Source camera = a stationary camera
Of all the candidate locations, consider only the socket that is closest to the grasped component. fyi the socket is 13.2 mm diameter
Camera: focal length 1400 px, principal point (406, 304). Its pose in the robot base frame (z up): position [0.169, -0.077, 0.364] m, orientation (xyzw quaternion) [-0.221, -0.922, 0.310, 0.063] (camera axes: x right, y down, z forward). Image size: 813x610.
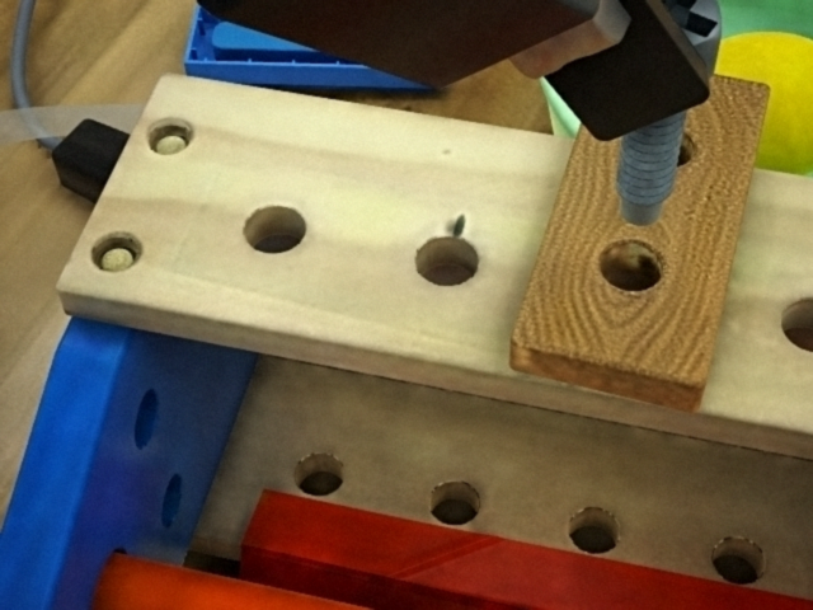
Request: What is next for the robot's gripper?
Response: It's lined up and straight, so guide it straight in.

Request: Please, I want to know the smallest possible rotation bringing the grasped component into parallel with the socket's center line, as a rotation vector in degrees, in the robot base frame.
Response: [0, -1, 0]

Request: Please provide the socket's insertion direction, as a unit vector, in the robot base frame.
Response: [0.00, 0.00, -1.00]

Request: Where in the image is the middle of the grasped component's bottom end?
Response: (640, 211)

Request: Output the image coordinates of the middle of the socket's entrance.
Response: (631, 265)

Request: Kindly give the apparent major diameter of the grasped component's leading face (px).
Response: 42

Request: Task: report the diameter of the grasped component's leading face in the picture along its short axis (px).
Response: 32

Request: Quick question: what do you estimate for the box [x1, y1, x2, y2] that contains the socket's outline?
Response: [600, 241, 663, 290]

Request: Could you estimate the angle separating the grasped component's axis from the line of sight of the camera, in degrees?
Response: 41

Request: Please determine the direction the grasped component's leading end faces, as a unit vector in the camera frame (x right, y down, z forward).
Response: [0.03, 0.60, 0.80]

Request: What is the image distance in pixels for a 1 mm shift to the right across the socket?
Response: 4.8

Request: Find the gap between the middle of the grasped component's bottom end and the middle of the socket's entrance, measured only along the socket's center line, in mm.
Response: 17.4

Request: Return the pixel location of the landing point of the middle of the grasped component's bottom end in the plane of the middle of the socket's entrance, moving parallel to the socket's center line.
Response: (631, 265)
